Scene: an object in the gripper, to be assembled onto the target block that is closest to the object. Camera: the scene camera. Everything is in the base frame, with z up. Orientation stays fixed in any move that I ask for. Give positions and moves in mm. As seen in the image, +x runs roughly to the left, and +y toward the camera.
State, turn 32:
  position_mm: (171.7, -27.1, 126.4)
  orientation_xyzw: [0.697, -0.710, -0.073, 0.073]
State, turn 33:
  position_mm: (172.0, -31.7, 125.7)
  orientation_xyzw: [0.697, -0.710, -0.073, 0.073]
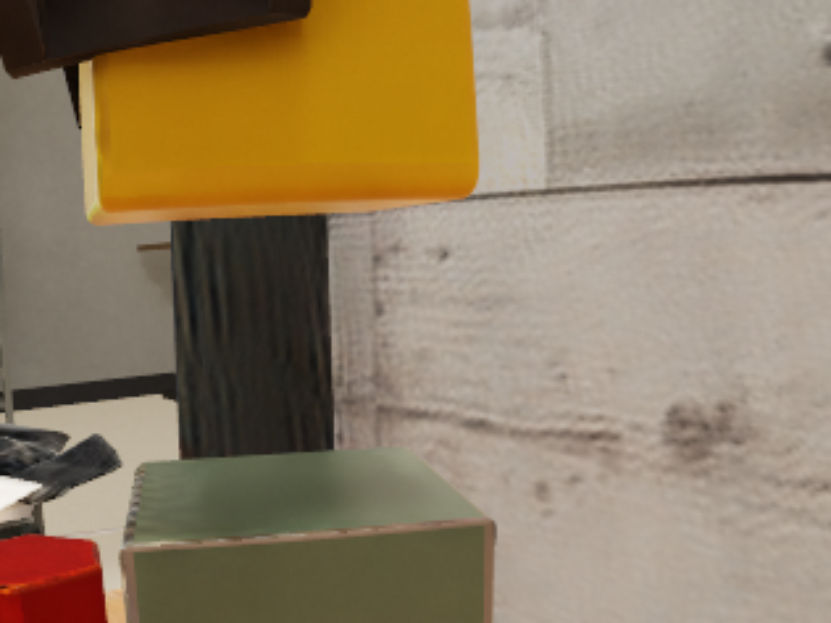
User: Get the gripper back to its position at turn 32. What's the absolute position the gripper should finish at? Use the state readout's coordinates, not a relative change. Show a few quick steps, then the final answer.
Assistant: Now at (172.0, -31.7, 125.7)
Move by (-0.3, 4.6, 0.7)
x: 172.0 - 0.3 = 171.7
y: -31.7 + 4.6 = -27.1
z: 125.7 + 0.7 = 126.4
So: (171.7, -27.1, 126.4)
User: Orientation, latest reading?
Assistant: [0.697, -0.710, -0.073, 0.073]
